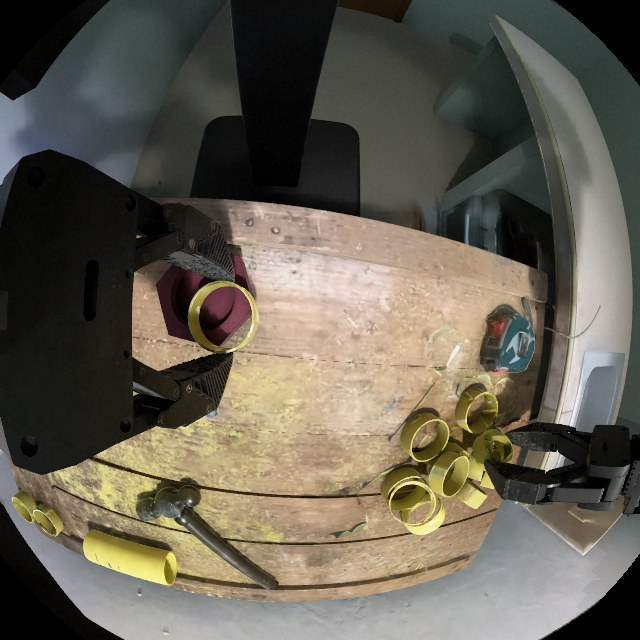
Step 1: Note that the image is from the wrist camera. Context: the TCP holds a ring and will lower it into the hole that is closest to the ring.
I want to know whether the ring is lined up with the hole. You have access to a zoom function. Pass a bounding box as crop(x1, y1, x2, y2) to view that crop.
crop(110, 180, 330, 400)
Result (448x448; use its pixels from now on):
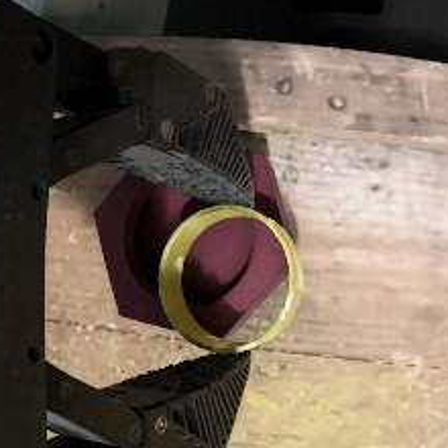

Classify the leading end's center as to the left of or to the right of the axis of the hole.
Right

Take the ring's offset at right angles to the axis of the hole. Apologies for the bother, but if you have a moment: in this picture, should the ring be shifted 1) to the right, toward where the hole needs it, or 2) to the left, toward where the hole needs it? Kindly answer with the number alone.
2

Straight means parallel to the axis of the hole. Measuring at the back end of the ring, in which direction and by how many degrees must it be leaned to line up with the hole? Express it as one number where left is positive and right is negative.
-4°

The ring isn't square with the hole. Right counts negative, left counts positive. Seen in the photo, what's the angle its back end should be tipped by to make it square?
-4°

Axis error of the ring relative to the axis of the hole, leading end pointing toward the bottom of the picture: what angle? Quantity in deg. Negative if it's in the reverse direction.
+1

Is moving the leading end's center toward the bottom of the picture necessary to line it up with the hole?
No

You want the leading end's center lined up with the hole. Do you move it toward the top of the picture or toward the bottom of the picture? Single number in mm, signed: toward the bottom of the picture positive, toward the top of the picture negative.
-17.3
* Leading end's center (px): (238, 279)
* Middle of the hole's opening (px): (187, 235)
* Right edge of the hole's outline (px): (257, 234)
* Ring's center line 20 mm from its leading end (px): (224, 278)
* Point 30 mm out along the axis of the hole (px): (164, 229)
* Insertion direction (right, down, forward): [-0.15, -0.02, 0.99]
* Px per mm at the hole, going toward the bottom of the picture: 2.5
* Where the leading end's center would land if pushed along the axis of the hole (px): (240, 279)
